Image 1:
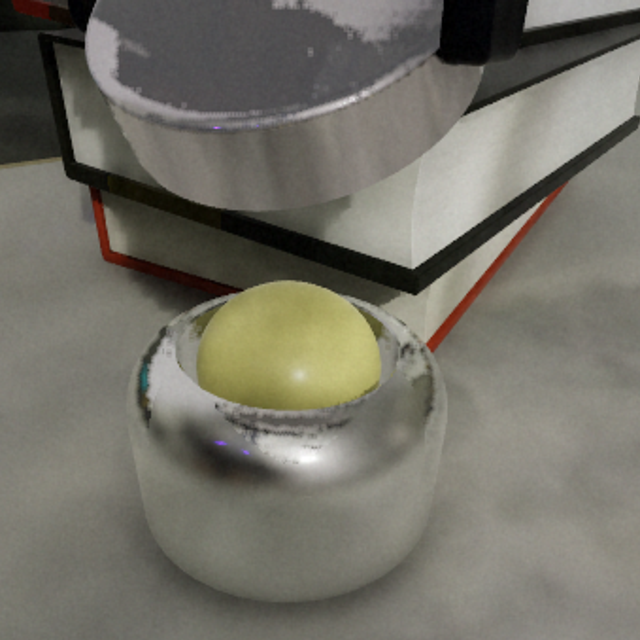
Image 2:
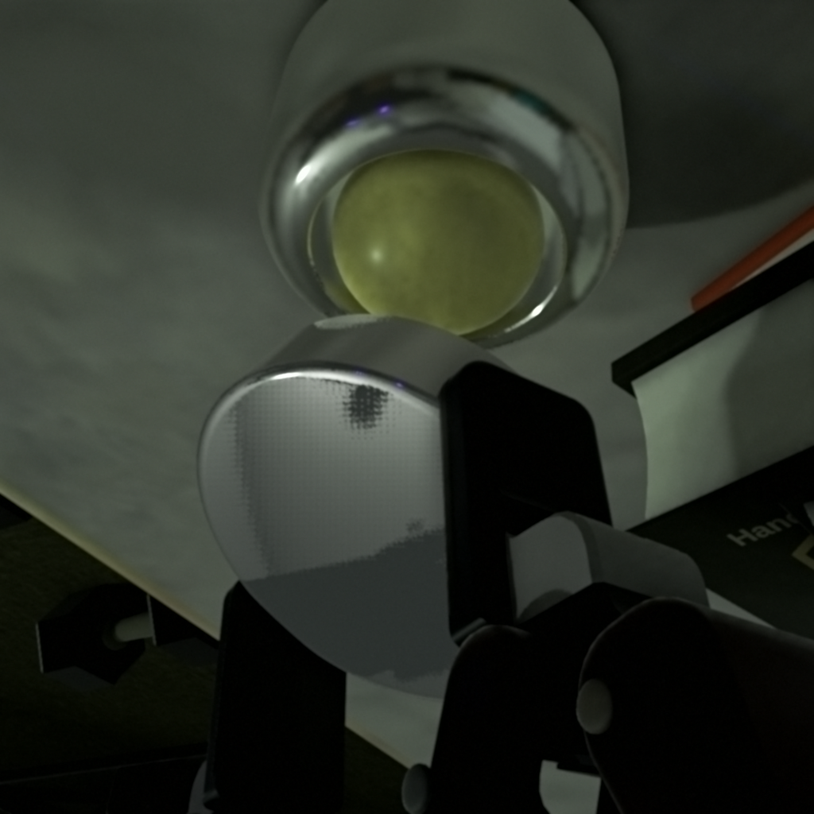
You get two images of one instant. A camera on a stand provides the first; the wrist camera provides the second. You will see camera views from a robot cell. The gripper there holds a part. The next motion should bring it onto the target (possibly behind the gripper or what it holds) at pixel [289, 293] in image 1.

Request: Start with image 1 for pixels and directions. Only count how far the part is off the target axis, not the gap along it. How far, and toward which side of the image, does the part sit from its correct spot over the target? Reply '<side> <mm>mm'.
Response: right 2mm

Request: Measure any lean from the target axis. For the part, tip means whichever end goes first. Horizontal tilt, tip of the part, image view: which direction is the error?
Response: Right

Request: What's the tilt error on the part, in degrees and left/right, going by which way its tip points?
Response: 14° right

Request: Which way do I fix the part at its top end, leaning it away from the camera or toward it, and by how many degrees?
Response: Away from the camera, 23°

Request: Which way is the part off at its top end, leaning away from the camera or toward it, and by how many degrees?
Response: Toward the camera, 23°

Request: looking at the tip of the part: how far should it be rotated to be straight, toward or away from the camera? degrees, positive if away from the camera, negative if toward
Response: -23°
